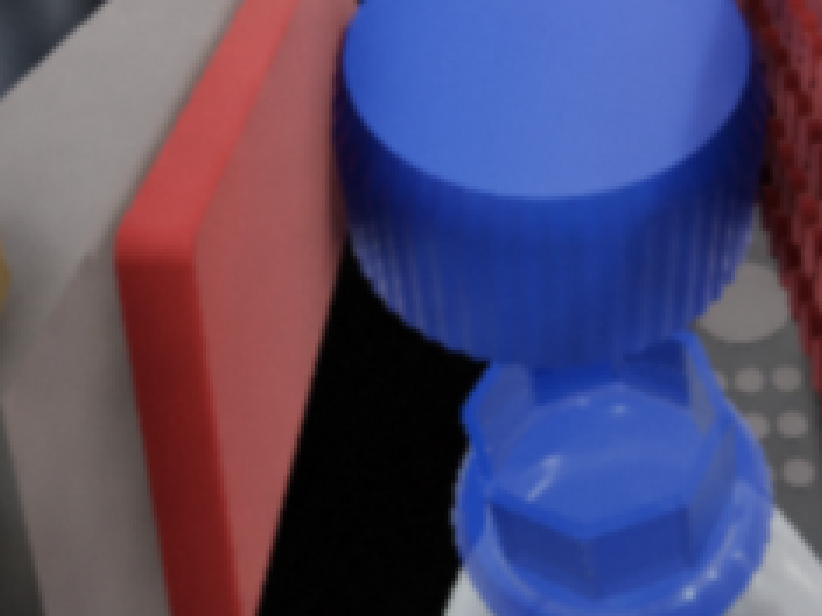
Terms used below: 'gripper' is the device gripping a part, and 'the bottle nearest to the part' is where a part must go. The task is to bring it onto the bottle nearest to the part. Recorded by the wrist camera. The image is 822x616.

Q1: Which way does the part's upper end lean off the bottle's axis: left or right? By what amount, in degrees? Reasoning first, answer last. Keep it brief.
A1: Lower end at (552, 198)
10 mm back along its center line: (549, 106)
If it were straight, that would be at (534, 108)
The difference has a component of 14.6 px right
At about 14.3 px/mm, that's 14.6 / 14.3 = 1.0 mm
Its upper end leans asin(1.0 / 10) = 6° that way, so its lower end points left
So: Right, 6 deg
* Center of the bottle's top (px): (594, 413)
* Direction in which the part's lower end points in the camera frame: [0.00, 0.68, 0.74]
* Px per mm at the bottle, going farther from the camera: 9.5
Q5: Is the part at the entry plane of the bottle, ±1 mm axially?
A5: No
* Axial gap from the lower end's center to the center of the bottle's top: 31.2 mm
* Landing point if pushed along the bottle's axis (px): (594, 415)
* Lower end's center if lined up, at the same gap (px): (553, 196)
